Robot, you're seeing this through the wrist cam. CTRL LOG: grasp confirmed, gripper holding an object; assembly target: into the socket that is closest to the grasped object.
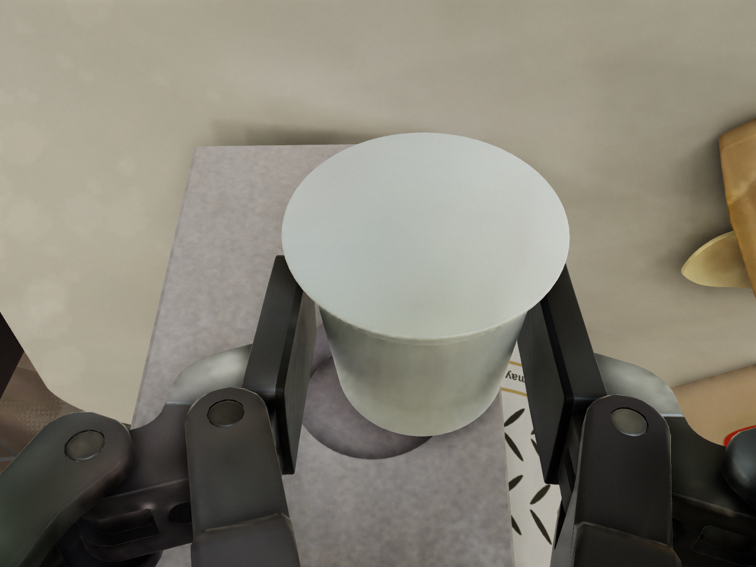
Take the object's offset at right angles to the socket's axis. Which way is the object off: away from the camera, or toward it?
toward
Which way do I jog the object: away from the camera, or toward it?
away
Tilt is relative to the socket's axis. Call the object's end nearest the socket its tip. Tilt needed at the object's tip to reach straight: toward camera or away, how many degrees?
Away, 7°
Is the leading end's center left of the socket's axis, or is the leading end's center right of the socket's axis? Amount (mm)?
Right, 11 mm
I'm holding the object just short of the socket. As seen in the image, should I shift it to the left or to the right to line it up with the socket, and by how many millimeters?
To the left, 11 mm
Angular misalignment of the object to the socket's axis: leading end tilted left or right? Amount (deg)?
Left, 1°
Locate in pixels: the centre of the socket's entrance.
(373, 377)
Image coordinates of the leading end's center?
(419, 362)
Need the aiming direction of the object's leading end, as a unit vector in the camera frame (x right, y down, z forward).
[0.03, 0.64, 0.77]
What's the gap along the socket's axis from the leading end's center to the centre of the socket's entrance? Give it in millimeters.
15 mm
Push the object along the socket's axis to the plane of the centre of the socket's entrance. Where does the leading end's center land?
(419, 390)
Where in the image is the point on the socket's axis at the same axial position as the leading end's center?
(370, 348)
